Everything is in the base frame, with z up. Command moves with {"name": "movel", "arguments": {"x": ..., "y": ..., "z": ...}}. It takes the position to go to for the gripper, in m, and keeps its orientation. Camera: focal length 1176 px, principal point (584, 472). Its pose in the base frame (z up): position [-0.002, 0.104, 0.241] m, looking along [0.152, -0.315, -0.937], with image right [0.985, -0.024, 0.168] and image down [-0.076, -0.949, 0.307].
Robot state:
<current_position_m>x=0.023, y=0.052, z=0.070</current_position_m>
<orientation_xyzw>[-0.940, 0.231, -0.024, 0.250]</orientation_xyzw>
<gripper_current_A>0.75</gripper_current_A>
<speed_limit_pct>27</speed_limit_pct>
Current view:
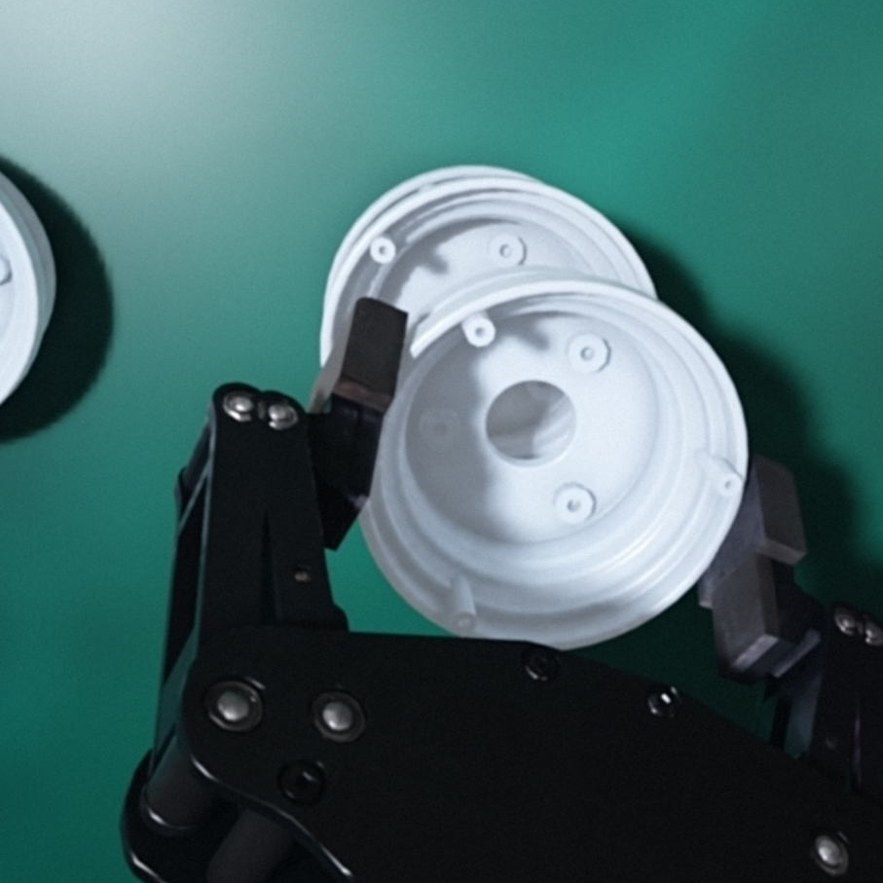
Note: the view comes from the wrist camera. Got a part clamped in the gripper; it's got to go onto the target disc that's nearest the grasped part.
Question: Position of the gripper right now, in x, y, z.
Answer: x=0.023, y=0.052, z=0.070
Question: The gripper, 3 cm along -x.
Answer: {"name": "movel", "arguments": {"x": -0.007, "y": 0.052, "z": 0.070}}
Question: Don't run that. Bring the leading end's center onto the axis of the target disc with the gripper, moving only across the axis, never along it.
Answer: {"name": "movel", "arguments": {"x": 0.019, "y": 0.062, "z": 0.070}}
